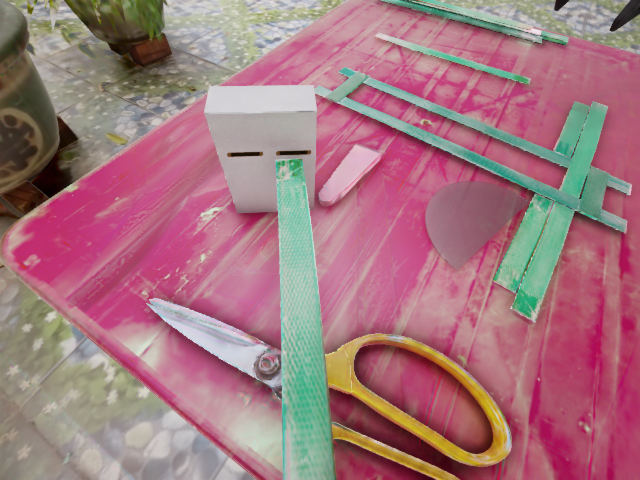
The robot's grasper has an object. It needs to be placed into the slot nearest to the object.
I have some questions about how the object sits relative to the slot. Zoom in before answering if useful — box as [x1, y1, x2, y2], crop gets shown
[240, 80, 380, 220]
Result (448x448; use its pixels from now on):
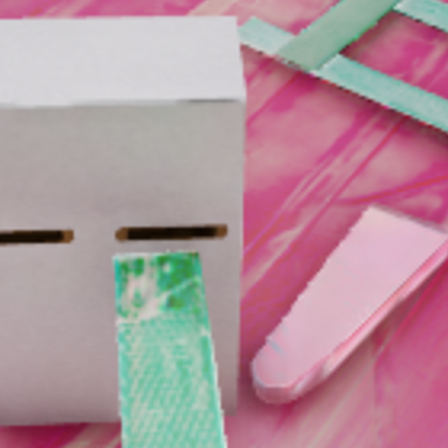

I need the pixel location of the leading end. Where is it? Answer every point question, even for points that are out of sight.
[156, 254]

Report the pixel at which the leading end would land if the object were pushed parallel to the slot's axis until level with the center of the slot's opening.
[154, 208]

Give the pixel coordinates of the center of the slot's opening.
[171, 233]

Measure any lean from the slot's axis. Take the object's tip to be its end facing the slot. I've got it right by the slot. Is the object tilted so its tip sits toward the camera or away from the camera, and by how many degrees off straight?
Tip away from the camera, 4°

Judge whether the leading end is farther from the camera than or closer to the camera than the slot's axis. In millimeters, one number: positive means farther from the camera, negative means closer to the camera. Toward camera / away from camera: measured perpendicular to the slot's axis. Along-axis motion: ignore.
-6

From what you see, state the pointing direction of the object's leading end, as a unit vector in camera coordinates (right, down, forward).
[-0.09, -0.81, 0.59]

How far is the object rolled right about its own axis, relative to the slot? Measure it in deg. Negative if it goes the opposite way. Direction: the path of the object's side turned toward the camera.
-2

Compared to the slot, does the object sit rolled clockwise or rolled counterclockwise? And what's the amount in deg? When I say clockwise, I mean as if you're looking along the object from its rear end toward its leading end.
counterclockwise, 2°

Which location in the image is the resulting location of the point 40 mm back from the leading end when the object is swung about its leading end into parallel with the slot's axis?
[164, 431]
